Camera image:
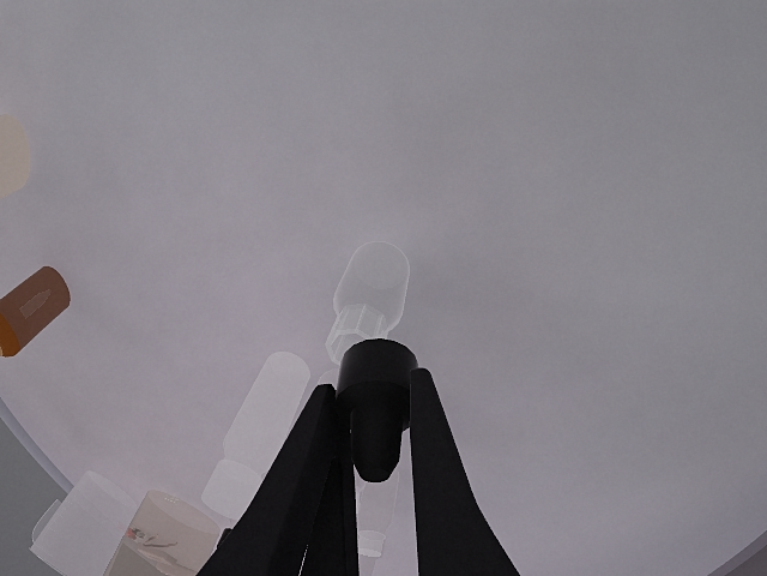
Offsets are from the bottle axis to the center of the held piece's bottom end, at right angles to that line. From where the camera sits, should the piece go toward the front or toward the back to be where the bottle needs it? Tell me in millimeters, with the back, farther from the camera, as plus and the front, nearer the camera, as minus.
-0.6 mm

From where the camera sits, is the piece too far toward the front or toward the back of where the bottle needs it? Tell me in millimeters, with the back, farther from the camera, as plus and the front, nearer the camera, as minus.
+0.6 mm

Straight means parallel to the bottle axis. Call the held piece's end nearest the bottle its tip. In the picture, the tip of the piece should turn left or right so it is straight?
right

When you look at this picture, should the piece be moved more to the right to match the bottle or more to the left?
left
